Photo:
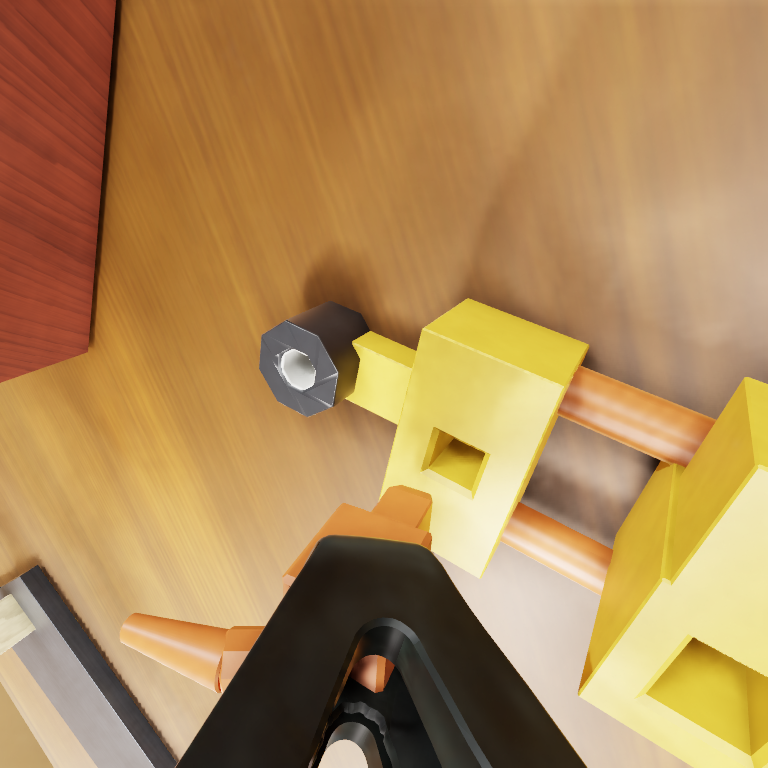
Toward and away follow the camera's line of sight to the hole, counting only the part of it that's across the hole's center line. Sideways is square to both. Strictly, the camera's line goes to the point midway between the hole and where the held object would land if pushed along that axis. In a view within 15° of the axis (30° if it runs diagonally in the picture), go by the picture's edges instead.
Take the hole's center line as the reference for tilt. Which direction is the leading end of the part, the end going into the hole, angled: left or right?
left
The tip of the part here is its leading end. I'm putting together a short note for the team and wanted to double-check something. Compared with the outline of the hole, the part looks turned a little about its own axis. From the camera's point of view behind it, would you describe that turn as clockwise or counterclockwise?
Counterclockwise
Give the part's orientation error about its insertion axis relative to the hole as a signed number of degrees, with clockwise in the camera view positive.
-9°
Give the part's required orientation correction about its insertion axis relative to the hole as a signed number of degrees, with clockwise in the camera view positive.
9°
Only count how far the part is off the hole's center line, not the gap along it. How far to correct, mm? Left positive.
-1.1 mm
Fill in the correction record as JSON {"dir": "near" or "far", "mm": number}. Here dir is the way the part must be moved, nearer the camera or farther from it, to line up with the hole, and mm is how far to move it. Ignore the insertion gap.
{"dir": "near", "mm": 7.1}
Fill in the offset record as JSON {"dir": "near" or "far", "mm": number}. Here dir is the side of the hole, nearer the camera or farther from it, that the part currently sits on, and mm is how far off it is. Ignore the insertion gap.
{"dir": "far", "mm": 7.1}
